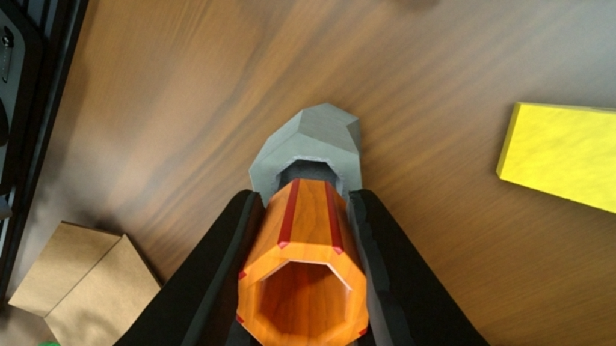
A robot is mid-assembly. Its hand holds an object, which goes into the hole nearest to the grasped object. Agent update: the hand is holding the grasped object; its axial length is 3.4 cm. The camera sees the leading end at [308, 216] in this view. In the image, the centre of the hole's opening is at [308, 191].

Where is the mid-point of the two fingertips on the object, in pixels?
[306, 210]

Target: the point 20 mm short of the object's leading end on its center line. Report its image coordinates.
[306, 256]

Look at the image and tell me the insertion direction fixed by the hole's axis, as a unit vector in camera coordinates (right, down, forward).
[0.02, -0.36, 0.93]

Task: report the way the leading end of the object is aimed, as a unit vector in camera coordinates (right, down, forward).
[0.02, -0.26, 0.97]

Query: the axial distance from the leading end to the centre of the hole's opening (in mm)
20

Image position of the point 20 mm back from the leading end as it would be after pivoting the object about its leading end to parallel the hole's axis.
[305, 265]

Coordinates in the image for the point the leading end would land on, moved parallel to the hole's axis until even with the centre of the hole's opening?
[309, 186]

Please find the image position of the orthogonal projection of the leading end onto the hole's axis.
[306, 222]

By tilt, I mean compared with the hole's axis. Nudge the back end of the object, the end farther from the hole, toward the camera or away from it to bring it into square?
Away from it

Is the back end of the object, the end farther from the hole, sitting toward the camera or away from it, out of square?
Toward the camera

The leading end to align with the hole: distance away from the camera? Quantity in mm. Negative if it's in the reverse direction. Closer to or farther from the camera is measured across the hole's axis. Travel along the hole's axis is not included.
2

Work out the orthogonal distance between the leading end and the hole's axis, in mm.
2
